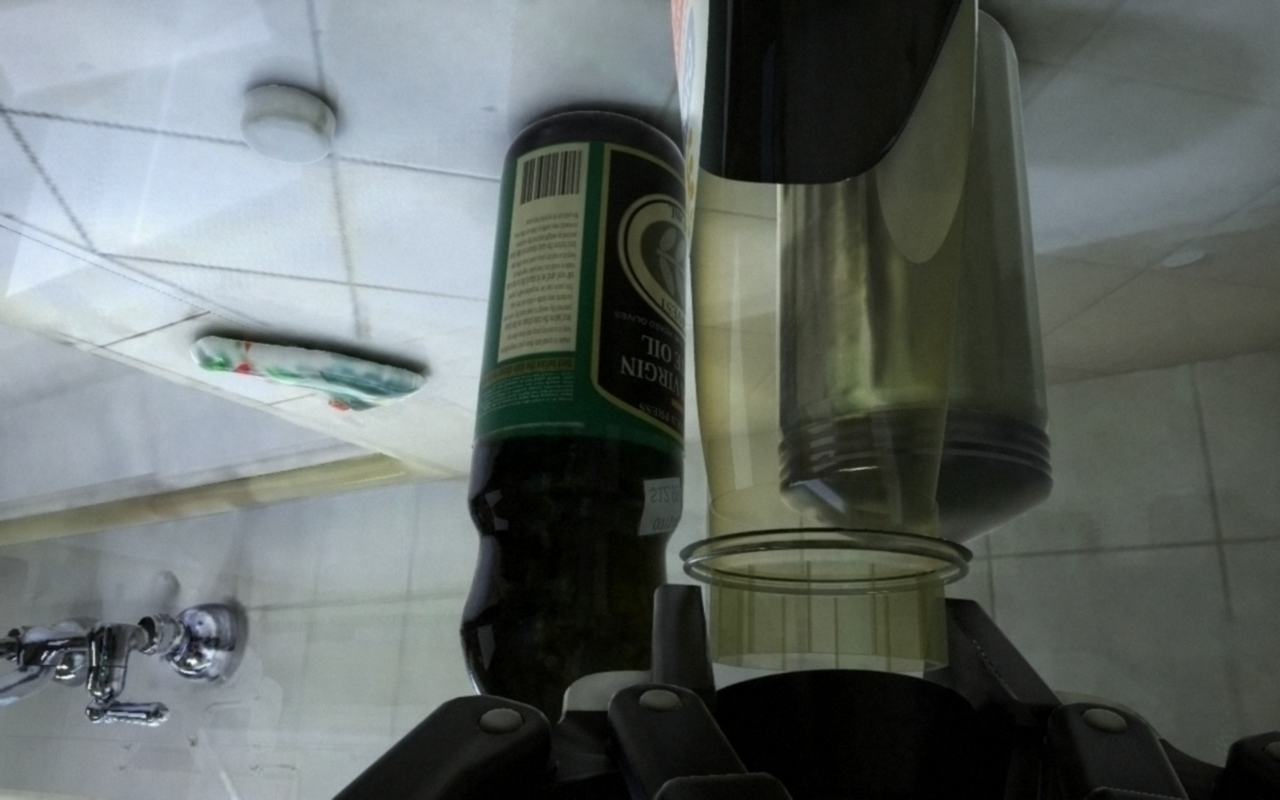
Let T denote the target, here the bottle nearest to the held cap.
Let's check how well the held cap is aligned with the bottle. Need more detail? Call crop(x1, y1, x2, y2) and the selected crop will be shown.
crop(540, 300, 1040, 800)
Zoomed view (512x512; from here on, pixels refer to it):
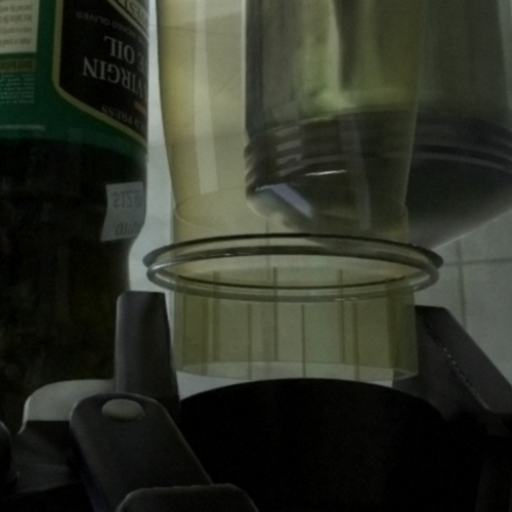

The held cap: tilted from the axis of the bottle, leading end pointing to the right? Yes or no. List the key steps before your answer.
Leading end at (295, 430)
10 mm back along its center line: (300, 503)
If it were straight, that would be at (296, 506)
The difference has a component of 3.6 px to the right
At about 7.44 px/mm, that's 3.6 / 7.44 = 0.5 mm
Its rear end leans asin(0.5 / 10) = 3° that way, so its leading end points to the left
Final answer: no

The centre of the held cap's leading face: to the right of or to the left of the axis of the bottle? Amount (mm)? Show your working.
Leading end at (295, 430), bottle at (291, 372)
Gap along the axis ≈ 7.9 mm
Pushed straight on, it lands at (293, 372)
Its miss has a component of 2.0 px to the right
Scale that way ≈ 7.06 px/mm
Offset = 2.0 / 7.06 = 0.3 mm
Final answer: right, 0.3 mm

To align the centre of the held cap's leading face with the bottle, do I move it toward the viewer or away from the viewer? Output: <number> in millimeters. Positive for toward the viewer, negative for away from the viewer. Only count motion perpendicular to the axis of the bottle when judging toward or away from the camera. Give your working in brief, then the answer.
Leading end at (295, 430), bottle at (291, 372)
Gap along the axis ≈ 7.9 mm
Pushed straight on, it lands at (293, 372)
Its miss has a component of 0.2 px toward the viewer
Scale that way ≈ 0.61 px/mm
Offset = 0.2 / 0.61 = 0.3 mm
Final answer: -0.3

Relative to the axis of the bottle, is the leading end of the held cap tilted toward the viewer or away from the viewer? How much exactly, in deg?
away, 17 degrees

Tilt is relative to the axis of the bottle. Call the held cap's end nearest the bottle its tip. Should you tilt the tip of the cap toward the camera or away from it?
toward

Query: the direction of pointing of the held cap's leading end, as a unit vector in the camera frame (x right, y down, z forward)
[0.03, -0.81, 0.59]
